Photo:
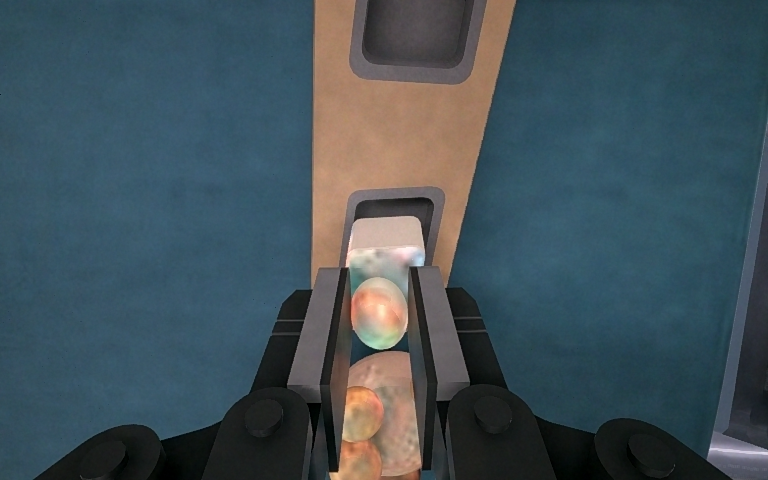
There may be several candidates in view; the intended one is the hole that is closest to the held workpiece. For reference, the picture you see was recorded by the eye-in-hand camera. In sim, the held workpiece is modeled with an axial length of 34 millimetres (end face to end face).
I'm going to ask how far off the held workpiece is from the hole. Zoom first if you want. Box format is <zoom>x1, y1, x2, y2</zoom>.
<zoom>260, 140, 520, 400</zoom>
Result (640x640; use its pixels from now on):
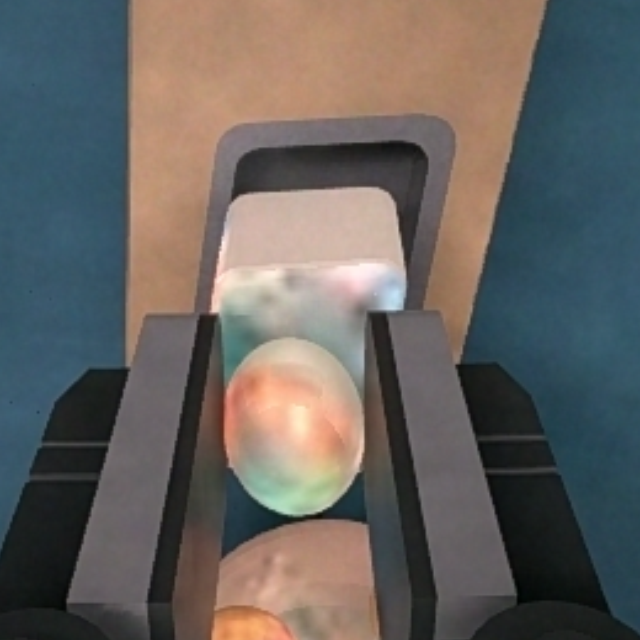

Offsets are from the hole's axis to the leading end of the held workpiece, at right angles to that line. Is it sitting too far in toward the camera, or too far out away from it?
Too far out away from it

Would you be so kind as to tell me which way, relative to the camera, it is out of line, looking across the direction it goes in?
Away from the camera

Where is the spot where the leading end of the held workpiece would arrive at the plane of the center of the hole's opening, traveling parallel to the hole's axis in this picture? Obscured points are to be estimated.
(297, 265)

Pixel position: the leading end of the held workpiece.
(296, 281)

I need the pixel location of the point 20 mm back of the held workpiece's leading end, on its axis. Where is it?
(293, 377)

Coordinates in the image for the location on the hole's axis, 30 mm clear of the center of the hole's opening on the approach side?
(315, 410)

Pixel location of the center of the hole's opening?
(315, 247)

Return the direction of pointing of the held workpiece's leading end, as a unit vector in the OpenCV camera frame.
[0.01, -0.48, 0.88]

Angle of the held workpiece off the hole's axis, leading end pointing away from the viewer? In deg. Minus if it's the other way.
+4

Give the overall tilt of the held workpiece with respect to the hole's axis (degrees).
4
